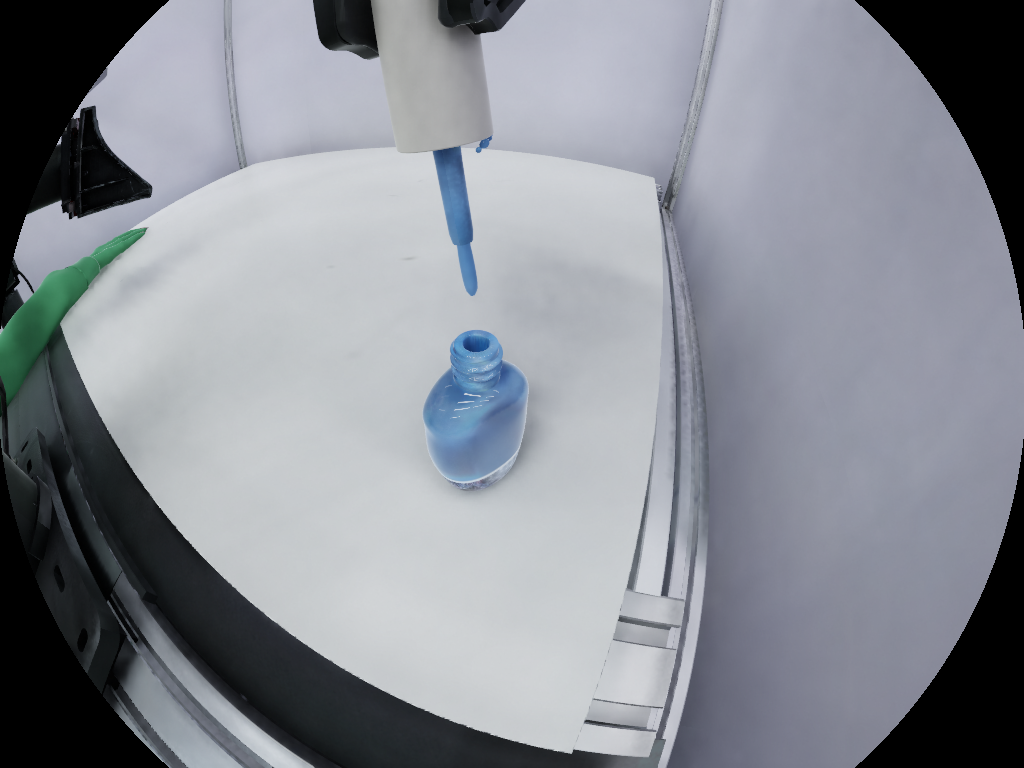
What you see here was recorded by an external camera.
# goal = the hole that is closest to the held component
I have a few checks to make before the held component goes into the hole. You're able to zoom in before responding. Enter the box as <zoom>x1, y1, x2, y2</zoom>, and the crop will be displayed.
<zoom>370, 140, 630, 400</zoom>
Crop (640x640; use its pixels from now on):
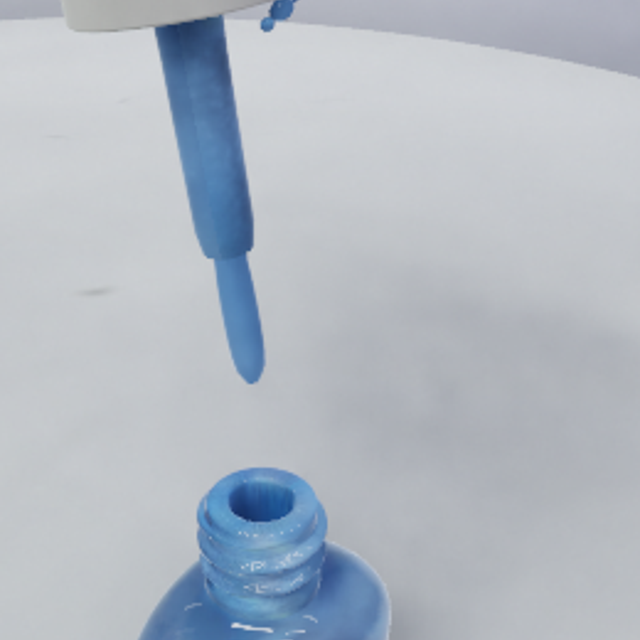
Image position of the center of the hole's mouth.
(261, 499)
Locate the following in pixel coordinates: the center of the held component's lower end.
(252, 379)
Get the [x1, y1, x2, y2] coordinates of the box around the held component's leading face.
[237, 370, 267, 388]
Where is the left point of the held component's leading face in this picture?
(237, 381)
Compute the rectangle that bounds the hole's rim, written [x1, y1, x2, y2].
[229, 478, 294, 520]
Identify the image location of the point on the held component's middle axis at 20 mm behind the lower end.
(215, 175)
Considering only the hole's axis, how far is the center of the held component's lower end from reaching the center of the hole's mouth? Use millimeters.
11.4 mm
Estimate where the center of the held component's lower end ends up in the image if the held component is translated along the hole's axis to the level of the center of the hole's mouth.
(253, 478)
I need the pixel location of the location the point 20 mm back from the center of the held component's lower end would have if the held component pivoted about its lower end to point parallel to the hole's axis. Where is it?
(253, 166)
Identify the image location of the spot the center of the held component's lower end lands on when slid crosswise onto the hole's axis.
(261, 398)
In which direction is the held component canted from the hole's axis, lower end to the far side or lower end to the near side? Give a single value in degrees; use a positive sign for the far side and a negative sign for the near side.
4
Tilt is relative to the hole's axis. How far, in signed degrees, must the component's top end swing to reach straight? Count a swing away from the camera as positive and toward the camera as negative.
+4°
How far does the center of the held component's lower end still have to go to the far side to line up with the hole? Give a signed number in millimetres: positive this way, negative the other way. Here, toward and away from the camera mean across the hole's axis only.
-3.2
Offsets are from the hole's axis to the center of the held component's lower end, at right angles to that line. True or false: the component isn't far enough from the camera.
False
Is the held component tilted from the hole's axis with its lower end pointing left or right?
Right
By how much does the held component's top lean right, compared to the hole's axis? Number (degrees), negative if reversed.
-8
